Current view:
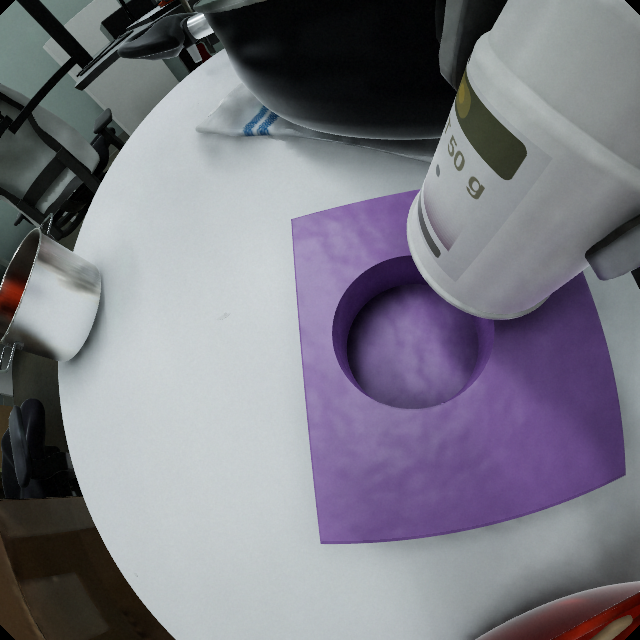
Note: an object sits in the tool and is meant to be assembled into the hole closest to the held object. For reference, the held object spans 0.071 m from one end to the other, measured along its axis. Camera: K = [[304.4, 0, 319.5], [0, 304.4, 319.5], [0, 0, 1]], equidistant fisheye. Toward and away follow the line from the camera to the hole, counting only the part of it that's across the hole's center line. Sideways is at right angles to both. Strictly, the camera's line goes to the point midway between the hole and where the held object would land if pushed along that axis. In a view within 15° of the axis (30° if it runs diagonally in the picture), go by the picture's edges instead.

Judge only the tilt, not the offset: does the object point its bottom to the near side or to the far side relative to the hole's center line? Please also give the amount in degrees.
Far side, 3 degrees

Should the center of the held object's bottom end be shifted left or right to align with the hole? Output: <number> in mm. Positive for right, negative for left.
-14.2

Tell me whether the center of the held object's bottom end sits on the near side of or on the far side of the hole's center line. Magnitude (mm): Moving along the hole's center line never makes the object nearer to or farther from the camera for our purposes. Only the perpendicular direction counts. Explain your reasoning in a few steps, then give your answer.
Bottom at [487, 239], hole at [413, 326]
Gap along the axis ≈ 13.2 mm
Pushed straight in, it lands at [479, 262]
Its miss has a component of 81.2 px to the far side
Scale that way ≈ 3.06 px/mm
Offset = 81.2 / 3.06 = 26.5 mm
So: Far side, 26.5 mm

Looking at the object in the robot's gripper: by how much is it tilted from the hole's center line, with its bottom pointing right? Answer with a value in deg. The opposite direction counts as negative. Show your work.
Bottom at [487, 239]
30 mm back along its center line: [537, 175]
If it were straight, that would be at [512, 160]
The difference has a component of 27.1 px right
At about 4.89 px/mm, that's 27.1 / 4.89 = 5.5 mm
Its upper end leans asin(5.5 / 30) = 11° that way, so its bottom points left
So: -11
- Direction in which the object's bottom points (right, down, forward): [0.13, 0.20, 0.97]
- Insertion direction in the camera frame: [0.28, 0.30, 0.91]
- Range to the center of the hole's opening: 8.9 cm
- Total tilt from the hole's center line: 11 degrees
